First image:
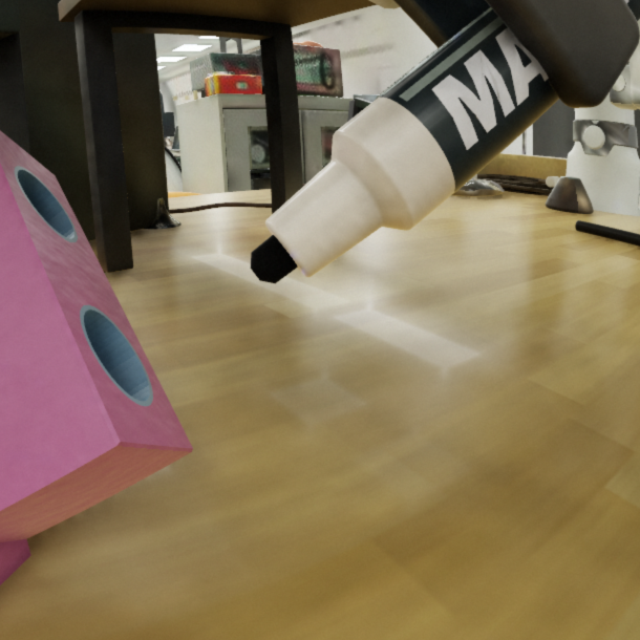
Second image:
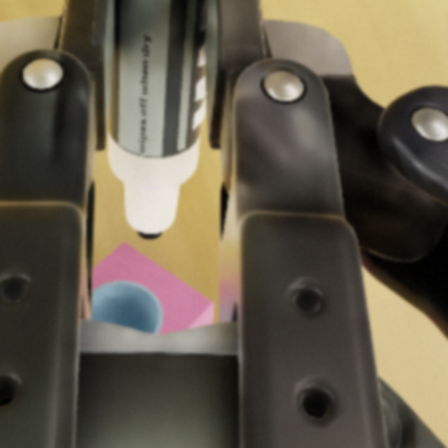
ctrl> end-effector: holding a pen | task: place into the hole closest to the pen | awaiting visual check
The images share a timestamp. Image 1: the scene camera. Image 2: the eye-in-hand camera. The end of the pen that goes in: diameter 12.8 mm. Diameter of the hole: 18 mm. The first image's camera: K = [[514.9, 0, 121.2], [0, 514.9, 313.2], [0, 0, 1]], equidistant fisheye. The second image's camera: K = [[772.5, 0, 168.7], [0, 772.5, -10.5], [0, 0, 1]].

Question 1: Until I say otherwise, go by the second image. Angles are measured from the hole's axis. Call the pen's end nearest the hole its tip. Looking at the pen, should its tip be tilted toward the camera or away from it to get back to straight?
toward
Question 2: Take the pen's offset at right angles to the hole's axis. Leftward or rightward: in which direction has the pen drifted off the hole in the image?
Rightward
